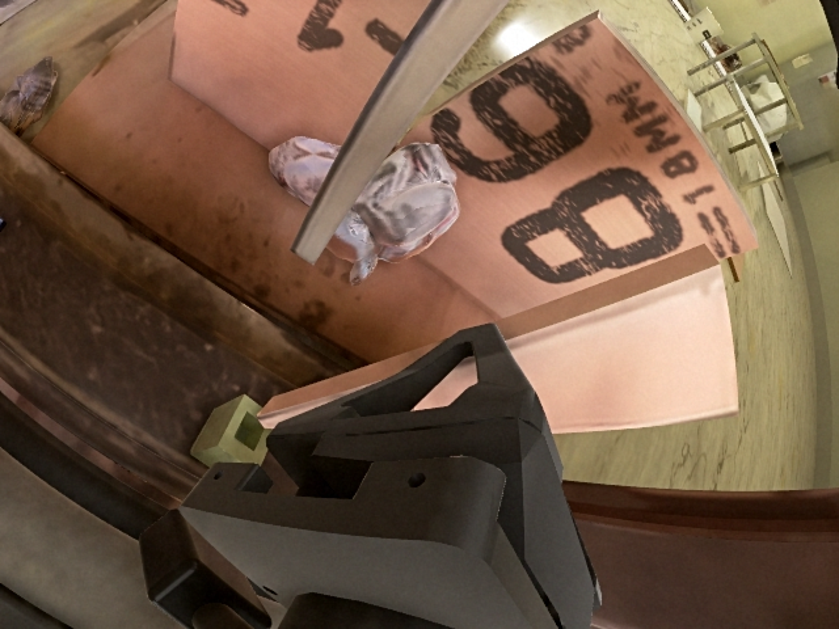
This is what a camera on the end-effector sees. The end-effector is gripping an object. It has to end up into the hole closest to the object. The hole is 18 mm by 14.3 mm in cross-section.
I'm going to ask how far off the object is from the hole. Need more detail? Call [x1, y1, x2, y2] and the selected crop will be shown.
[200, 340, 340, 480]
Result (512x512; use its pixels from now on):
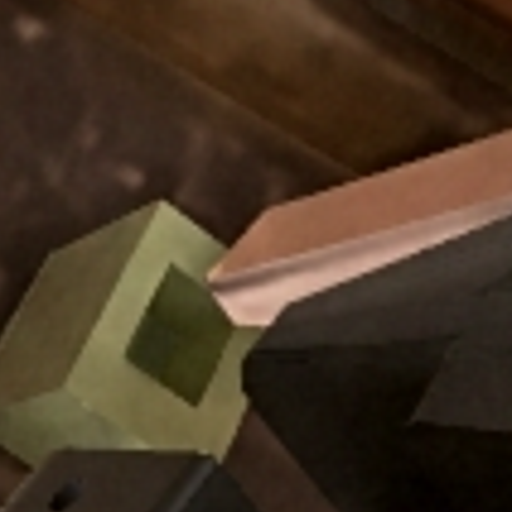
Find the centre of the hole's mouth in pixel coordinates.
[183, 335]
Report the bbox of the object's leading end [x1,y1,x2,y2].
[202, 209, 296, 324]
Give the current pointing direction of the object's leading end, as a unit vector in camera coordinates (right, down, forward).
[-0.85, 0.22, 0.48]
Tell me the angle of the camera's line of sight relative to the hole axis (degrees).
30°
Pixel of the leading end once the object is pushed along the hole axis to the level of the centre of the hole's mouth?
[217, 279]
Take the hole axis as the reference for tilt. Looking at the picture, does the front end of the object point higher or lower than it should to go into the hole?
higher
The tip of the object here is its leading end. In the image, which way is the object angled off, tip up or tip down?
Tip up
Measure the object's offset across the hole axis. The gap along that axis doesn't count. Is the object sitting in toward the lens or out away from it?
out
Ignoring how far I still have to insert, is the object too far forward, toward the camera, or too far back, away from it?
It's too far back.
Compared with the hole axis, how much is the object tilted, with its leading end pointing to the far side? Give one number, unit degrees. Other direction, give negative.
-4
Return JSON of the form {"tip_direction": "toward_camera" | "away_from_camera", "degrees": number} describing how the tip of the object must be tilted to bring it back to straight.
{"tip_direction": "away_from_camera", "degrees": 4}
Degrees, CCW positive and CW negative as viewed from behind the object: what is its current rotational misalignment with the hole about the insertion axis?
-14°
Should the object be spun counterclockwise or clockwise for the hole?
Counterclockwise
